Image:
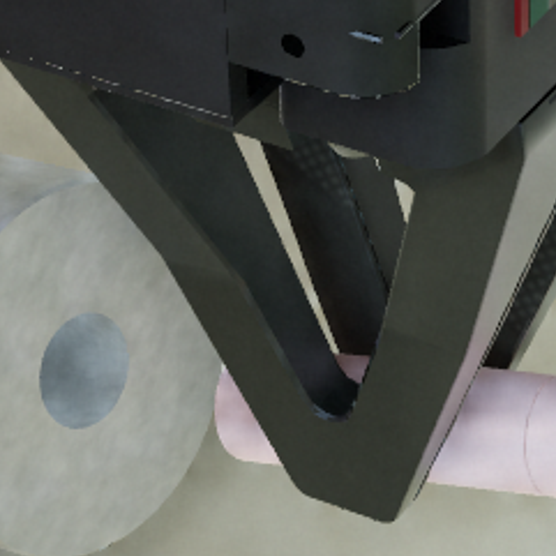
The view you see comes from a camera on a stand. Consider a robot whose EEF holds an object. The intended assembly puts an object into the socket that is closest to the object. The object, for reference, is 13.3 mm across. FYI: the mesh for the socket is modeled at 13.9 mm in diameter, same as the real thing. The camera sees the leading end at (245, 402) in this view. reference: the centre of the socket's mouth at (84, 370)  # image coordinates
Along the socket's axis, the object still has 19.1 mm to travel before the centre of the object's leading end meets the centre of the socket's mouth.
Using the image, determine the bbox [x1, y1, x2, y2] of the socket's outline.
[39, 312, 128, 428]
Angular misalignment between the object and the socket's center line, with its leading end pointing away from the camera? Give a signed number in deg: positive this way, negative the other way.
-9
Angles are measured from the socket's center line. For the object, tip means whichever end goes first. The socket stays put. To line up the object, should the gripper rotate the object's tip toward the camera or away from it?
Rotate the tip 9° away from the camera.
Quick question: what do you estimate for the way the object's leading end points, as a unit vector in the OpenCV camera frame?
[-0.80, -0.08, 0.59]
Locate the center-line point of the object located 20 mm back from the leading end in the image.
(390, 418)
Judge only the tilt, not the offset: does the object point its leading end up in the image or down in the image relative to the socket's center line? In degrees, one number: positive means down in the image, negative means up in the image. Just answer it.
+7
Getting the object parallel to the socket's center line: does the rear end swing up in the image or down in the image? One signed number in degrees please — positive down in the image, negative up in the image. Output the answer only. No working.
+7
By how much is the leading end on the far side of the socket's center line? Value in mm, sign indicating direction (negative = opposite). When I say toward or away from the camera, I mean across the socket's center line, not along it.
+8.0
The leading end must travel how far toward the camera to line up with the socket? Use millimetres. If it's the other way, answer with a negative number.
+8.0
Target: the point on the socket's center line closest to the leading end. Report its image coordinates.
(194, 401)
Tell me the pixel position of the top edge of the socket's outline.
(100, 313)
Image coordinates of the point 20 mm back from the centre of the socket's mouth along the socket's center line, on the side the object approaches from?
(200, 402)
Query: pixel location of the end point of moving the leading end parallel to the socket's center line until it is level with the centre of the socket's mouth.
(135, 372)
